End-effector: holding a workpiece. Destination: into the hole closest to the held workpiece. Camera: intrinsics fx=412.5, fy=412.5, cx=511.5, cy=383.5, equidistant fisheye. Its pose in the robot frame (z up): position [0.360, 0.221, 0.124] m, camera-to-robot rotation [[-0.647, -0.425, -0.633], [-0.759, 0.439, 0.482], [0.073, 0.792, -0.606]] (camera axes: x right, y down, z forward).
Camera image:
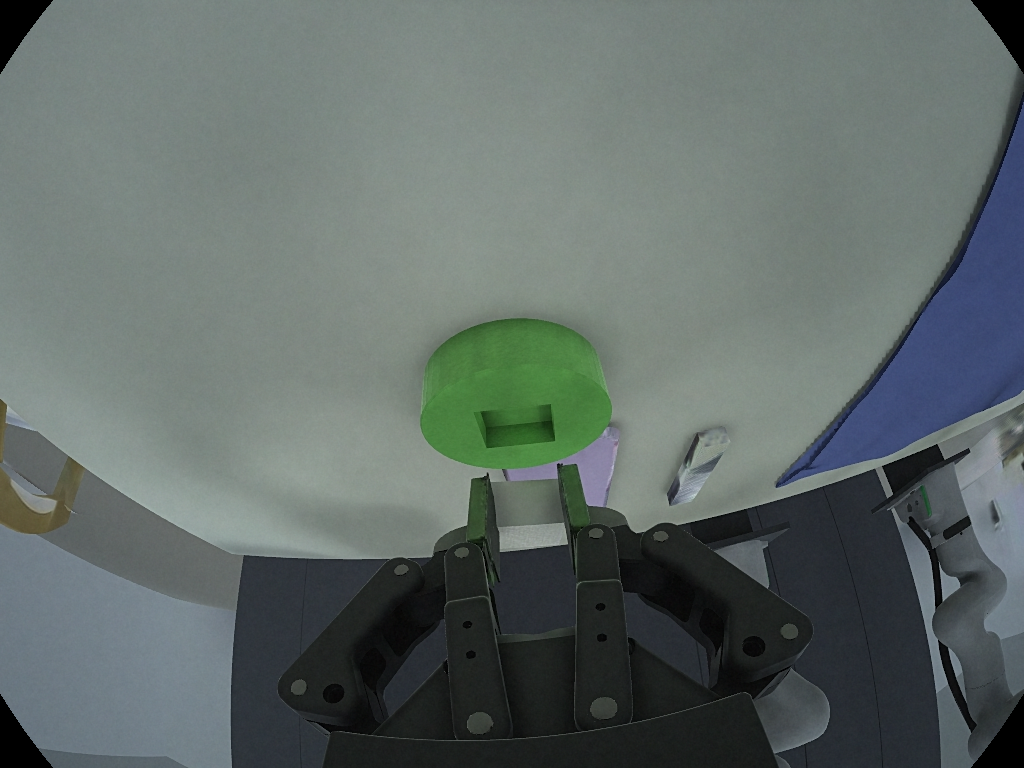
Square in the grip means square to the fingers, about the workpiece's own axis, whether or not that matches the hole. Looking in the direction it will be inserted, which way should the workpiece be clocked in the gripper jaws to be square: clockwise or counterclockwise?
Counterclockwise
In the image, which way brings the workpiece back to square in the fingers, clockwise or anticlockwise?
anticlockwise
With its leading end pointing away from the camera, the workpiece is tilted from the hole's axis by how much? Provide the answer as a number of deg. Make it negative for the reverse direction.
+3
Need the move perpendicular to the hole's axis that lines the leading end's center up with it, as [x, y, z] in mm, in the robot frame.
[7.4, -5.6, 0.0]
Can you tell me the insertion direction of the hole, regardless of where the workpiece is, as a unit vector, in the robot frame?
[0.00, 0.00, -1.00]
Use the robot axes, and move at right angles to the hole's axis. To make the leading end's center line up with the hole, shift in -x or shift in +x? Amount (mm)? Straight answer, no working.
7.4 mm +x
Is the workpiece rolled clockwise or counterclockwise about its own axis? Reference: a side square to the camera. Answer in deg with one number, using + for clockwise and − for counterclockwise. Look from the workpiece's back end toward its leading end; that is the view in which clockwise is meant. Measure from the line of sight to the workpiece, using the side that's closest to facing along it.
+7
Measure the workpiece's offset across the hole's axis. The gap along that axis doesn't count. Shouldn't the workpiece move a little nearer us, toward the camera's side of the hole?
Yes
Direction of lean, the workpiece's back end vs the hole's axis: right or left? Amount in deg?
1 degree right
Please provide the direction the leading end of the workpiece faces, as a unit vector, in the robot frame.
[-0.04, 0.05, -1.00]
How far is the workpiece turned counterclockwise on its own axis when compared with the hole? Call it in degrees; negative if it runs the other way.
-8
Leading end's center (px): (523, 494)
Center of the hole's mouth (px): (517, 427)
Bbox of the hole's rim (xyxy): [473, 403, 555, 448]
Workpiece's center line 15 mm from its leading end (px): (526, 525)
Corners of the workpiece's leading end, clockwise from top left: (490, 482), (561, 478), (552, 505), (489, 508)
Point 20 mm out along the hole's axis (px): (520, 466)
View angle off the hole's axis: 59 degrees
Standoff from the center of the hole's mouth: 29.5 mm
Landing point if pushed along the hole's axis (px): (518, 437)
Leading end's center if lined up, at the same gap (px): (522, 486)
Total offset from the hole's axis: 9.3 mm
